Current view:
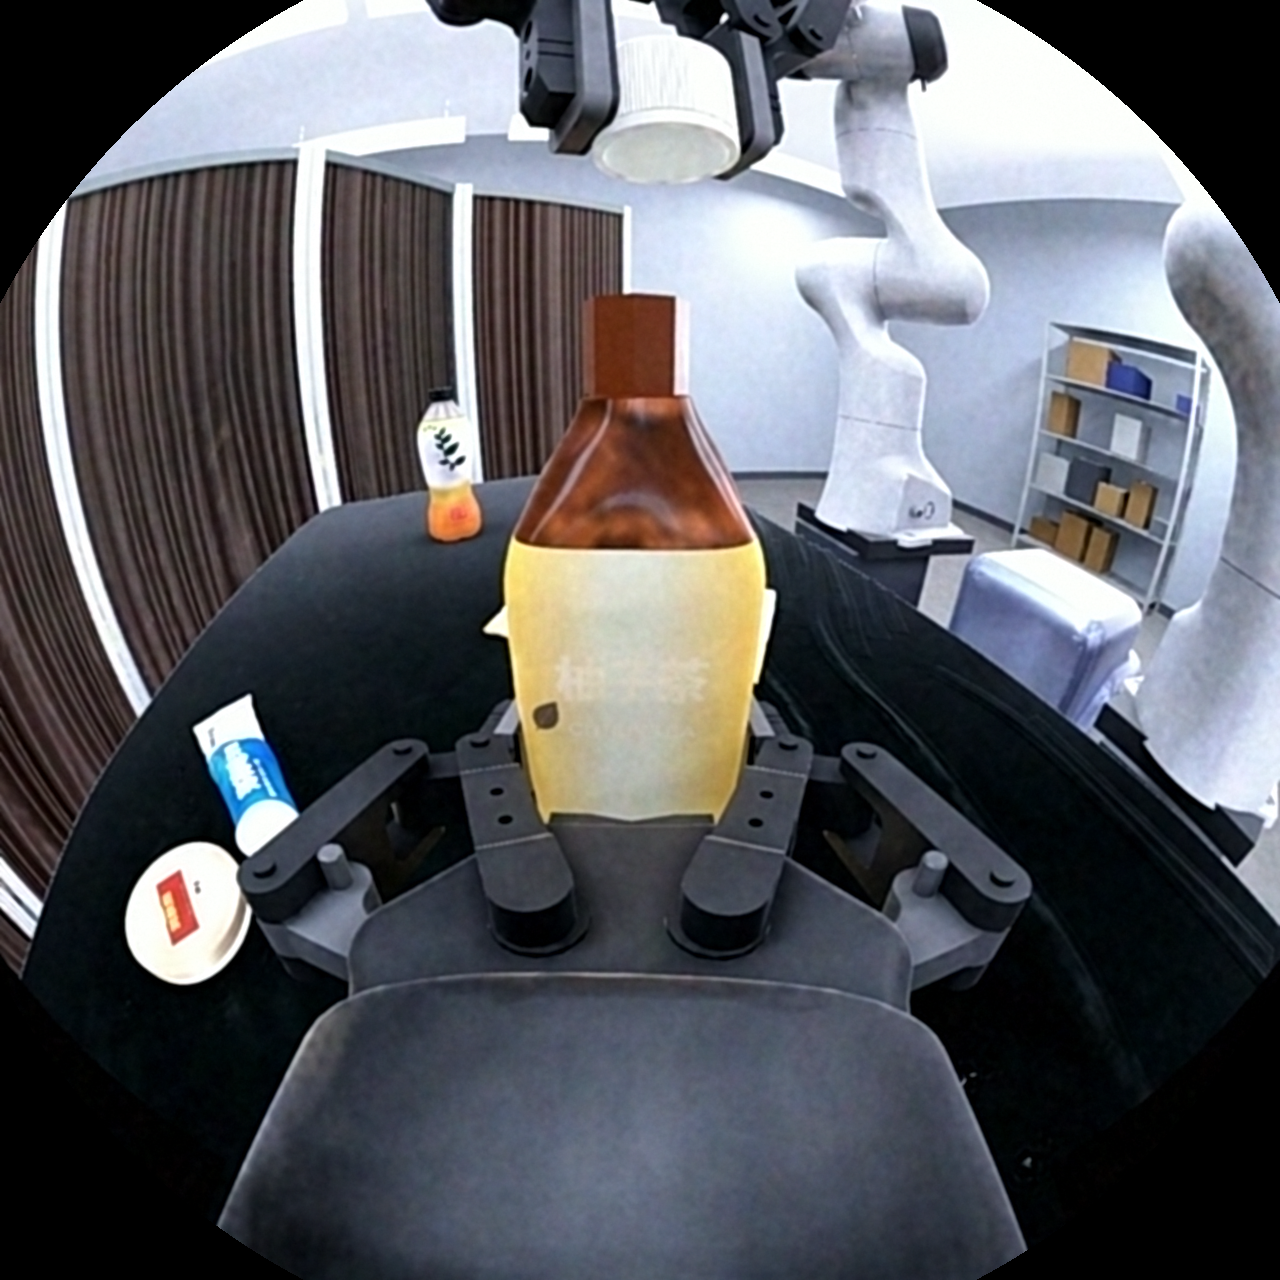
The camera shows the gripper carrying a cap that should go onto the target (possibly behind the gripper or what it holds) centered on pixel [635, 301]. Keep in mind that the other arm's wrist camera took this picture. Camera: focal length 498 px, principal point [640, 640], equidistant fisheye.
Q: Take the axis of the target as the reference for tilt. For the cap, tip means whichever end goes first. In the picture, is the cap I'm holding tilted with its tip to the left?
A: No
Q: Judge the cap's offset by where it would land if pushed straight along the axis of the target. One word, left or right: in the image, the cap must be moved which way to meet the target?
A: left
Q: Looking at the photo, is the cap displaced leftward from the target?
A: No
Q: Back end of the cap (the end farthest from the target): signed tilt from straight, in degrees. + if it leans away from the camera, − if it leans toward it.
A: 4°
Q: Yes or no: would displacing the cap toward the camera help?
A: No
